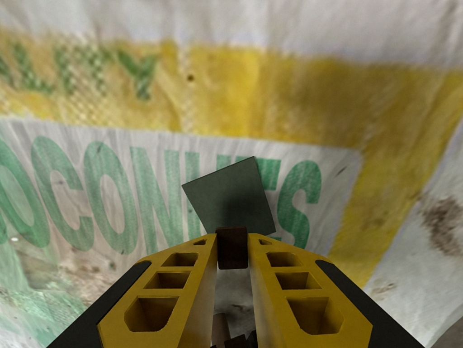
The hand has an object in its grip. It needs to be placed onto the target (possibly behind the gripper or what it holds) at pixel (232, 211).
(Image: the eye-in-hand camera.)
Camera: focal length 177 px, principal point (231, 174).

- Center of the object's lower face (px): (232, 247)
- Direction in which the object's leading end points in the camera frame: [0.00, -0.22, 0.97]
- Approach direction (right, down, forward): [0.02, -0.40, 0.92]
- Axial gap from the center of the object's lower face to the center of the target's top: 24.1 mm
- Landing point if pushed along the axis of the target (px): (232, 218)
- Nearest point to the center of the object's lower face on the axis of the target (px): (232, 238)
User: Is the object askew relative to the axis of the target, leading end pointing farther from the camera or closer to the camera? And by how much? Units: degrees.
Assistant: Farther, 10°
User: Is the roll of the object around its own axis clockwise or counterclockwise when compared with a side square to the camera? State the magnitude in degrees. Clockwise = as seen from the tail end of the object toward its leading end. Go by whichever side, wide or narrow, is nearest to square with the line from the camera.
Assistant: Counterclockwise, 3°
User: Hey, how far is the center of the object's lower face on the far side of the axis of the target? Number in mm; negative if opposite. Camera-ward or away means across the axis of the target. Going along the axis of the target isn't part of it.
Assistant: 5.8
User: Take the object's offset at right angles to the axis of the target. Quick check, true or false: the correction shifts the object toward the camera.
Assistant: True
